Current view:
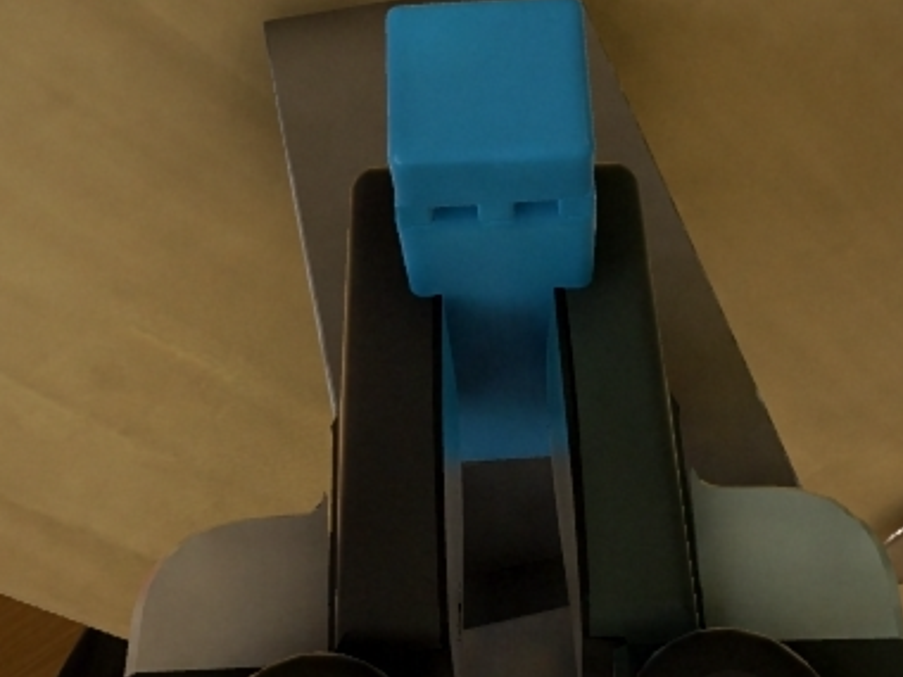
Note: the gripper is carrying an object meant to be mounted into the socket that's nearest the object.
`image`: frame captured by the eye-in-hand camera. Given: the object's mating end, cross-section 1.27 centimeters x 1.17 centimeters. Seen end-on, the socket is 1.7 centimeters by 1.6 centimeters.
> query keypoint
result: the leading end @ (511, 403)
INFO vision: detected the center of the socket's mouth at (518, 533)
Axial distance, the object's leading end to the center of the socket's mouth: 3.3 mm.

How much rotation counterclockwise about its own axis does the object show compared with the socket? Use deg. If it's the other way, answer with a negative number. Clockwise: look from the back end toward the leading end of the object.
-10
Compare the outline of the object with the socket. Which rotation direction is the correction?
Counterclockwise
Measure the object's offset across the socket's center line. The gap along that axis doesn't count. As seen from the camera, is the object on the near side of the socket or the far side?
far
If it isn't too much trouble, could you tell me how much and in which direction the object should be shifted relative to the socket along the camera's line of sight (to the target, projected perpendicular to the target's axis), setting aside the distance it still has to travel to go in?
11.9 mm toward the camera
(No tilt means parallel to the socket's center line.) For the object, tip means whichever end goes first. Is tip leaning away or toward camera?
away
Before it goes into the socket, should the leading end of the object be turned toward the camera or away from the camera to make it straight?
toward
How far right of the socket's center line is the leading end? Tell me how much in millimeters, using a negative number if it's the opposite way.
-0.3
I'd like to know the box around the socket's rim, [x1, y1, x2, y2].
[409, 441, 635, 634]
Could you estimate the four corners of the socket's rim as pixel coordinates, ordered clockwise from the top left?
(409, 479), (586, 441), (635, 590), (444, 634)
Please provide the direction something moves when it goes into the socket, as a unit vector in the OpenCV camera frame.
[0.03, 0.73, 0.68]
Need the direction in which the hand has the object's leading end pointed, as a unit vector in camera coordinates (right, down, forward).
[0.02, 0.47, 0.88]
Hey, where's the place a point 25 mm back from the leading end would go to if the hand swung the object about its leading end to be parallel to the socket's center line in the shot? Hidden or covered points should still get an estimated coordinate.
(505, 220)
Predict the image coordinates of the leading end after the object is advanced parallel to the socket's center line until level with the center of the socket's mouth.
(512, 423)
